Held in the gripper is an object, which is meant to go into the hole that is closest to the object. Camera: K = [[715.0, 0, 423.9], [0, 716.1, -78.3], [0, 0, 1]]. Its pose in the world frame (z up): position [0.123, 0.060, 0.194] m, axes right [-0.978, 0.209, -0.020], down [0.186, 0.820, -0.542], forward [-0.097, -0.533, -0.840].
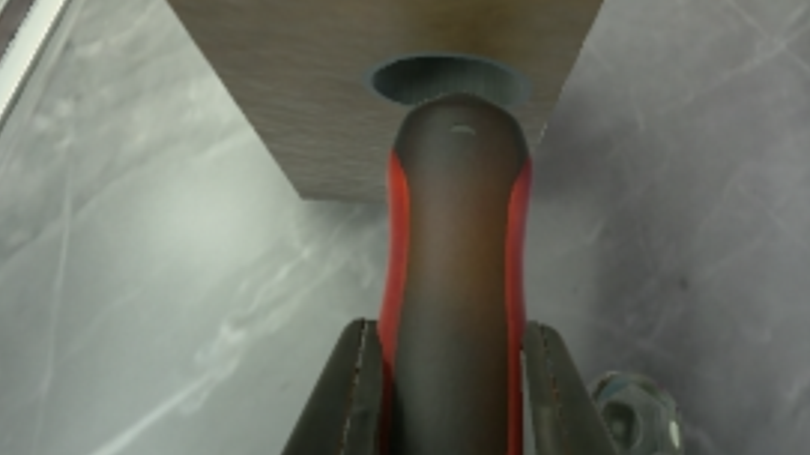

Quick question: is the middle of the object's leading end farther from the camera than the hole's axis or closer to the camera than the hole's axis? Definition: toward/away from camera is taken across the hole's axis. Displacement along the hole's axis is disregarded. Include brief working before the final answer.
Leading end at [462, 98], hole at [447, 86]
Gap along the axis ≈ 2.6 mm
Pushed straight in, it lands at [463, 81]
Its miss has a component of 5.6 px closer to the camera
Scale that way ≈ 2.38 px/mm
Offset = 5.6 / 2.38 = 2.4 mm
So: closer

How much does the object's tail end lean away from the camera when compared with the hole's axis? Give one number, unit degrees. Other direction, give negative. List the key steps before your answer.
If it were straight, the object would be seen about 71° from end-on
It's seen about 77° from end-on
Its tail end leans 77 - 71 = 6° farther from the camera, so its leading end points closer to the camera
So: 6

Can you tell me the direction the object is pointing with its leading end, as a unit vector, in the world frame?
[-0.28, -0.95, 0.11]

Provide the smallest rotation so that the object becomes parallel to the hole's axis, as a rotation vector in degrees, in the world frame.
[6, -2, 0]

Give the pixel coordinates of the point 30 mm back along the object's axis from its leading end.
[452, 337]

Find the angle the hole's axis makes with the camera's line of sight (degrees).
70 deg

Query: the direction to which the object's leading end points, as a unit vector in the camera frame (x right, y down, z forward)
[0.07, -0.89, 0.44]

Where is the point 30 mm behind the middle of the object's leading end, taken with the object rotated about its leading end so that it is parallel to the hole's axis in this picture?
[454, 337]
